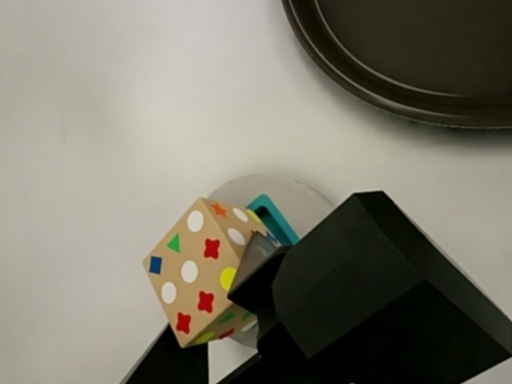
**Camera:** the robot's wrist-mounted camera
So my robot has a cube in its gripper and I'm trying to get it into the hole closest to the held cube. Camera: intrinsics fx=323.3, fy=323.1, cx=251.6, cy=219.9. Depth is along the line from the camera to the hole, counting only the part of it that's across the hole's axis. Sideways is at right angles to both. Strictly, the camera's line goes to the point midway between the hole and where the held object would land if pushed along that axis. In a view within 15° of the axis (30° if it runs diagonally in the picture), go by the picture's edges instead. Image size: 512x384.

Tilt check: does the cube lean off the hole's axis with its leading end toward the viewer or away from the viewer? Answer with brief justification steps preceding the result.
If it were straight, the cube would be seen about 29° from end-on
It's seen about 33° from end-on
Its tail end leans 33 - 29 = 4° away from the viewer, so its leading end points toward the viewer
Answer: toward
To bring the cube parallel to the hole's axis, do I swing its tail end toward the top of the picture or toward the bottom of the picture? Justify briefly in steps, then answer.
Leading end at [250, 269]
50 mm back along its center line: [198, 271]
If it were straight, that would be at [206, 286]
The difference has a component of 16.6 px toward the top of the picture
At about 1.93 px/mm, that's 16.6 / 1.93 = 8.6 mm
Its tail end leans asin(8.6 / 50) = 10° that way, so its leading end points toward the bottom of the picture
Answer: down
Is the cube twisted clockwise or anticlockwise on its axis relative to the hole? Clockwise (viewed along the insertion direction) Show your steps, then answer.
Across its leading end, its midline runs from [228, 239] to [275, 304]
Matched to the hole, that would run from [231, 235] to [271, 307]
So it's rolled about 8° anticlockwise
Answer: anticlockwise
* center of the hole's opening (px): [256, 262]
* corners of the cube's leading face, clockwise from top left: [253, 210], [306, 274], [247, 331], [205, 266]
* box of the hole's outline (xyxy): [206, 201, 315, 321]
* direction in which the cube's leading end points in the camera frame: [0.55, 0.11, 0.83]
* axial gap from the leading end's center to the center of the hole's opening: 11.2 mm
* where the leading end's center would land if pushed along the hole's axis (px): [258, 267]
